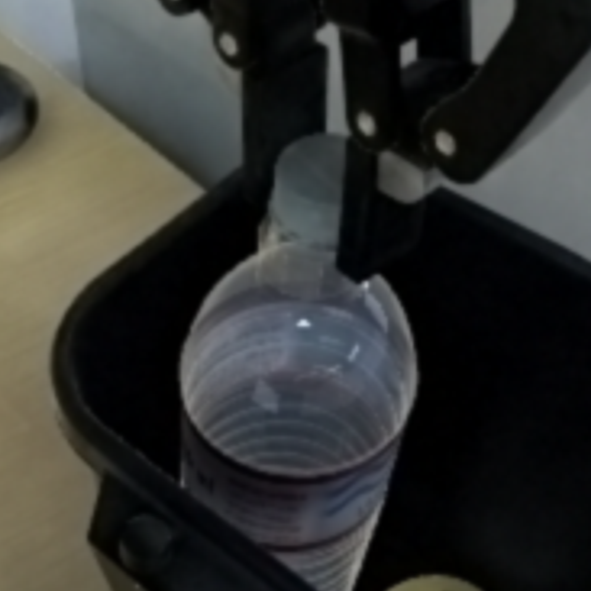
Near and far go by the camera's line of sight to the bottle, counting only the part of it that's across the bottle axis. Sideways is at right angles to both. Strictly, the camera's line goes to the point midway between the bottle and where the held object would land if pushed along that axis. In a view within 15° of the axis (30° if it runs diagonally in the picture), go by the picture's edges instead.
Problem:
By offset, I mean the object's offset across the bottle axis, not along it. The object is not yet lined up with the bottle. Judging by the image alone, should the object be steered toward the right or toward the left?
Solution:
Toward the left
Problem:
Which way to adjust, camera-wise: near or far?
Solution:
Near.
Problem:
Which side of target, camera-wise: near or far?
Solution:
Far.
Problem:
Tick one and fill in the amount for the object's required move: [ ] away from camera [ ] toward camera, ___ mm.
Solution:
Toward camera, 5.2 mm
